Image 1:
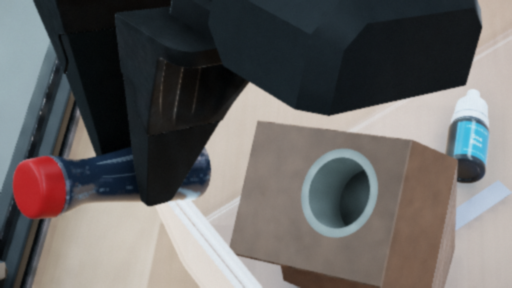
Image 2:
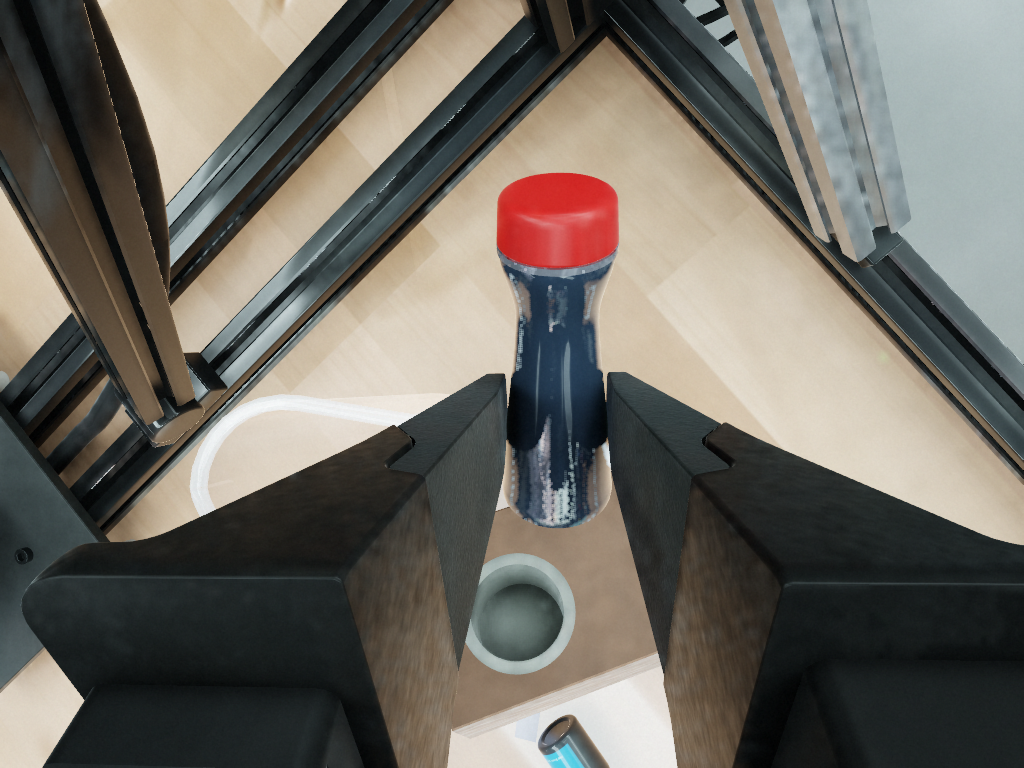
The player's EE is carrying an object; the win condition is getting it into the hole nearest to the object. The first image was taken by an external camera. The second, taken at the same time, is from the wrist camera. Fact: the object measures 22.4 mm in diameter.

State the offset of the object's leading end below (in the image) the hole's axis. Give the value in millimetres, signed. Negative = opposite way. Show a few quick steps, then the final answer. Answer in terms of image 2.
Leading end at x=556, y=487, hole at x=516, y=610
Gap along the axis ≈ 67.1 mm
Pushed straight in, it lands at x=560, y=576
Its miss has a component of 34.0 px toward the top of the picture
Scale that way ≈ 3.49 px/mm
Offset = 34.0 / 3.49 = 9.7 mm
Final answer: -9.7

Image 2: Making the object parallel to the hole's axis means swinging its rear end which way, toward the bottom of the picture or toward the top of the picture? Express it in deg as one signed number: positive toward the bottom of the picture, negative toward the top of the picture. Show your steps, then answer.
Leading end at x=556, y=487
50 mm back along its center line: x=557, y=270
If it were straight, that would be at x=550, y=348
The difference has a component of 90.6 px toward the top of the picture
At about 5.24 px/mm, that's 90.6 / 5.24 = 17.3 mm
Its rear end leans asin(17.3 / 50) = 20° that way, so its leading end points toward the bottom of the picture
Final answer: +20
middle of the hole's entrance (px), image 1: x=338, y=192
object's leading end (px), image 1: x=190, y=166
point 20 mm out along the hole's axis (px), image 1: x=309, y=183
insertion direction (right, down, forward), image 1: [0.59, 0.21, 0.78]
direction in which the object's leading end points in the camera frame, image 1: [0.73, -0.10, 0.68]
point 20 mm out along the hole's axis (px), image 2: x=511, y=593
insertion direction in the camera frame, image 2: [0.08, 0.53, 0.85]
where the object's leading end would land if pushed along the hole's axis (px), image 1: x=302, y=200

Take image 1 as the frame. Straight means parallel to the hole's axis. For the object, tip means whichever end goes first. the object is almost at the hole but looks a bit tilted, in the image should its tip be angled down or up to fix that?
its tip should be angled down.
